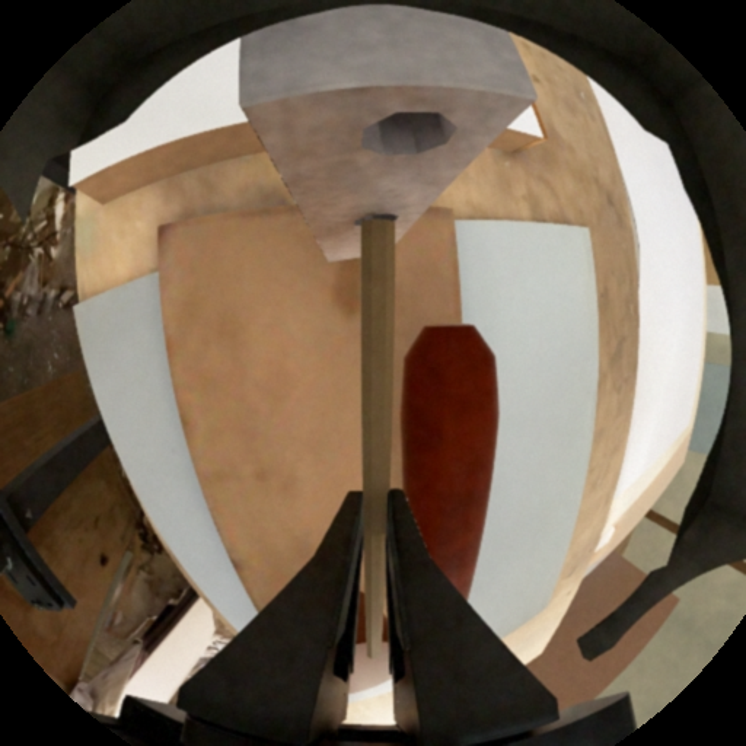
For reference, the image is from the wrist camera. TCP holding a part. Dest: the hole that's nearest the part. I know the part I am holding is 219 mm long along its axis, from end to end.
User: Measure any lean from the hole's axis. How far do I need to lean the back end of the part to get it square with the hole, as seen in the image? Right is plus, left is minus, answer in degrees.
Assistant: 9°
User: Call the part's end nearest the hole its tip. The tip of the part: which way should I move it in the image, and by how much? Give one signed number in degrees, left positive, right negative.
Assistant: 9°
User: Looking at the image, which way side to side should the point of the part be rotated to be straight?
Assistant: Left
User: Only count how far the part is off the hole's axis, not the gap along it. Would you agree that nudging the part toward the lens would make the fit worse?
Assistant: Yes
